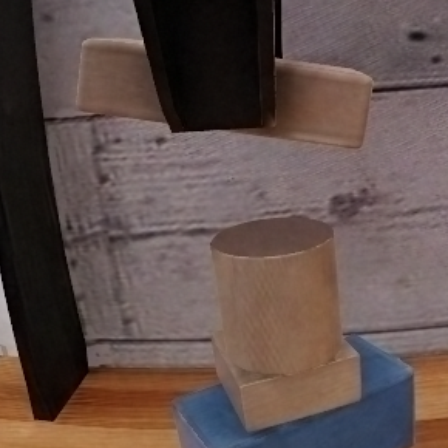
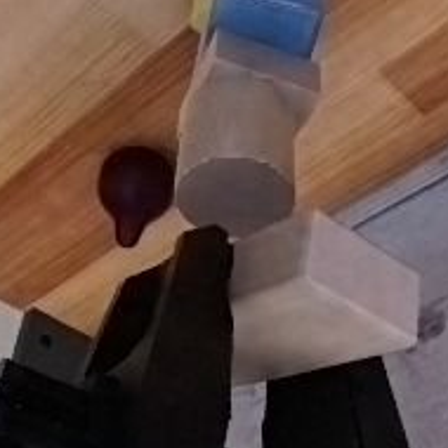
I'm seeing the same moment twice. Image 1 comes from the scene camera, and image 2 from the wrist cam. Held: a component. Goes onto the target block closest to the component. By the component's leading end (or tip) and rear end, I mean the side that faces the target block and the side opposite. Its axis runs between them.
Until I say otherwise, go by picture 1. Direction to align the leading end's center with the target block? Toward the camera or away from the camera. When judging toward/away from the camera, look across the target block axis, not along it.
Toward

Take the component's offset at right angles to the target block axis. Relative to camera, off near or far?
Far

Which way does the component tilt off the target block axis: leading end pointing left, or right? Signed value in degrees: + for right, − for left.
-13

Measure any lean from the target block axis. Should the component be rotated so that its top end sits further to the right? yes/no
no

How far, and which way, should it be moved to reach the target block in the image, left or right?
8.5 mm right
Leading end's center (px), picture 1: [222, 122]
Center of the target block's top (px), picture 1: [271, 234]
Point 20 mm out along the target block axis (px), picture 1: [262, 151]
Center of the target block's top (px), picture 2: [234, 200]
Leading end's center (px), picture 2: [260, 279]
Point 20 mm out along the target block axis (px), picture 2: [230, 266]
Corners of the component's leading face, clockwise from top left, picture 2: [126, 286], [314, 200], [424, 270], [223, 334]
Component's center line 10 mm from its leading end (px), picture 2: [253, 323]
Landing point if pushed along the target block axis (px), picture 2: [262, 184]
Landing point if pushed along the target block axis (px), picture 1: [235, 236]
